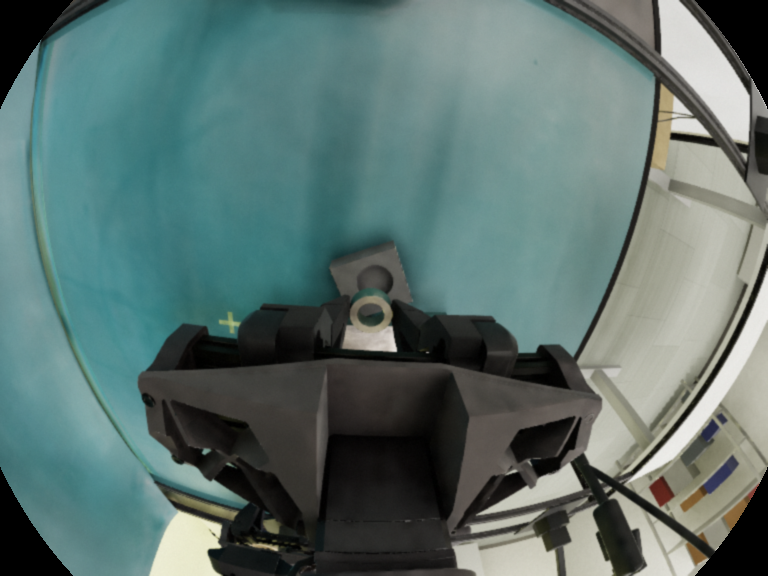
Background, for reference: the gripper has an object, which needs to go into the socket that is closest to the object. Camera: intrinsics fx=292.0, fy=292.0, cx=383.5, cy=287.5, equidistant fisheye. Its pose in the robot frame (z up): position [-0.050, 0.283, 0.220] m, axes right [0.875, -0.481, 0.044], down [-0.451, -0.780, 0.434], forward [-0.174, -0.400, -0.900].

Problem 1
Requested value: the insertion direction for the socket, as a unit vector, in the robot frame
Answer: [0.00, 0.00, -1.00]
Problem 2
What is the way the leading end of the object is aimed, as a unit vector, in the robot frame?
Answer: [0.00, -0.01, -1.00]
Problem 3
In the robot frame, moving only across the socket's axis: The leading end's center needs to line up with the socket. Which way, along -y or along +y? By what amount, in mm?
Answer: 7 mm -y
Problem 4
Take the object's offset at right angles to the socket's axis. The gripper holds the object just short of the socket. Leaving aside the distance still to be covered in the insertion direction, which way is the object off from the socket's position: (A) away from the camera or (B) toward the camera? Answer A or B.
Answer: B
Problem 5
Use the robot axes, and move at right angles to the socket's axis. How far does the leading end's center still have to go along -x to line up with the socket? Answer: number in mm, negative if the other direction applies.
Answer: 0
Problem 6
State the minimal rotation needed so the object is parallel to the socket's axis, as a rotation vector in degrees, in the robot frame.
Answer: [1, 0, 0]
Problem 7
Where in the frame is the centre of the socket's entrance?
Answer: (374, 282)
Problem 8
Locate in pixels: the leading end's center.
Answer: (370, 306)
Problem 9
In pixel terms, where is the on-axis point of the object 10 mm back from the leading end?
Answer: (370, 314)
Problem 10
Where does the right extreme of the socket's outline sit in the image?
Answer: (393, 281)
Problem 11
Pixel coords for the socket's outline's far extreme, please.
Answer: (375, 298)
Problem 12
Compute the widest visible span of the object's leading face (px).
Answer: 41
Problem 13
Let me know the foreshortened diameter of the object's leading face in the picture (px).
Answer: 36
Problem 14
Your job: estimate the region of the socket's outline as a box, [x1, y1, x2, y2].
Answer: [356, 265, 393, 298]
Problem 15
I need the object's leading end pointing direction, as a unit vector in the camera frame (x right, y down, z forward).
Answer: [-0.04, -0.42, 0.90]
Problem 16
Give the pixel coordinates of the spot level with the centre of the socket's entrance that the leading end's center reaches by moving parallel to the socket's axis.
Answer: (370, 275)
